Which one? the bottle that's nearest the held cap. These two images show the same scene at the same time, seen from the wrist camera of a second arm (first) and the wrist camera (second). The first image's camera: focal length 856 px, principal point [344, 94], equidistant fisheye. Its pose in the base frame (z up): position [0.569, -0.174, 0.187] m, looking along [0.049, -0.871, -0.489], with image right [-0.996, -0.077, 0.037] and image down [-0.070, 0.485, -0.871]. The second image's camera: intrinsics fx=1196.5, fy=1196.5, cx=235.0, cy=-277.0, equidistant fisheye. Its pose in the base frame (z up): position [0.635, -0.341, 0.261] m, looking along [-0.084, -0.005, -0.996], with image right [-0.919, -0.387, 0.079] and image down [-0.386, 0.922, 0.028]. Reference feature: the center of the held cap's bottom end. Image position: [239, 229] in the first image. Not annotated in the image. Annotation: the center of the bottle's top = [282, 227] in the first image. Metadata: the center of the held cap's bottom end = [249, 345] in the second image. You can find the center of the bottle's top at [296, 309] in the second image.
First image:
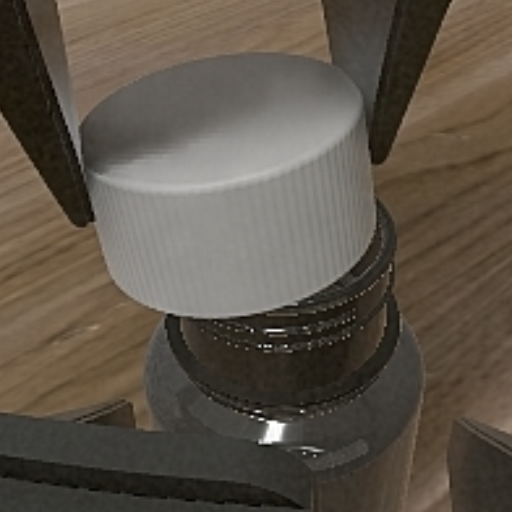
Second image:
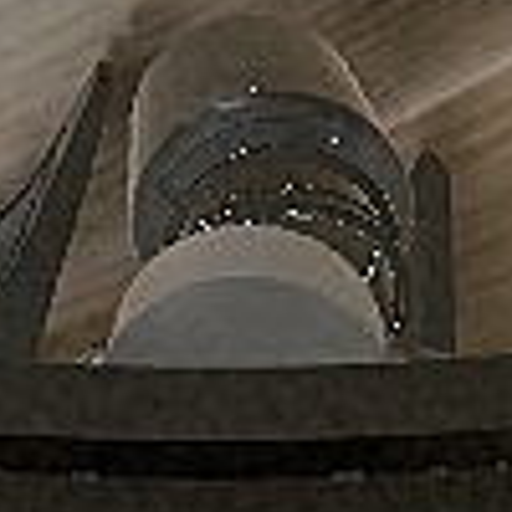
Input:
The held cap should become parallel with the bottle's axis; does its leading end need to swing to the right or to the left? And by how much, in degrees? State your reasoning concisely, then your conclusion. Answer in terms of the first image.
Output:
Leading end at [239, 229]
10 mm back along its center line: [226, 166]
If it were straight, that would be at [237, 169]
The difference has a component of 10.3 px to the left
At about 7.69 px/mm, that's 10.3 / 7.69 = 1.3 mm
Its back end leans asin(1.3 / 10) = 7° that way, so its leading end points to the right
Answer: 7 deg left
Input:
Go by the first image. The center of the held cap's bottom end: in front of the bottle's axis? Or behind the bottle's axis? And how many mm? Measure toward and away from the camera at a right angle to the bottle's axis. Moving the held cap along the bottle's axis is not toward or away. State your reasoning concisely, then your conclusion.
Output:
The first image: leading end at [239, 229], bottle at [282, 227]
The second image: leading end at [249, 345], bottle at [296, 309]
Let g be the gap along the axis, d the offset away from the first image's camera, and s the offset to the right in the first image
s ≈ -6.0 mm
In the first image it looks -0.4 mm out along the axis: 0.78 g + 0.62 d + 0.02 s = -0.4
In the second image it looks 3.5 mm out along the axis: 0.51 g - 0.77 d + 0.38 s = 3.5
Solving: g = 3.7 mm, d = -5.1 mm
Answer: 5.1 mm in front
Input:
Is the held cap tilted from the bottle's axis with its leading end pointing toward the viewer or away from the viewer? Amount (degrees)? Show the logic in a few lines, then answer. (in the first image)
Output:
If it were straight, the held cap would be seen about 52° from end-on
It's seen about 56° from end-on
Its back end leans 56 - 52 = 4° away from the viewer, so its leading end points toward the viewer
Answer: 4 deg toward
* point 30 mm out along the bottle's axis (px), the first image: [282, 37]
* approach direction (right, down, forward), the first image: [-0.04, 0.87, 0.49]
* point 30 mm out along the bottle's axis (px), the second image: [327, 427]
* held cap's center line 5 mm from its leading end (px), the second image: [248, 361]
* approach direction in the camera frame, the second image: [-0.08, -0.03, 1.00]
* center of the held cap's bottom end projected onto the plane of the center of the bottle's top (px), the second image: [246, 332]
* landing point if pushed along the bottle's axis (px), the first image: [240, 250]
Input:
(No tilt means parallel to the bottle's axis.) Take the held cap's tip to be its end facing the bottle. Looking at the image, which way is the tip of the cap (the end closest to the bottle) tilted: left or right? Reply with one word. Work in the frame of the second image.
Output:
right
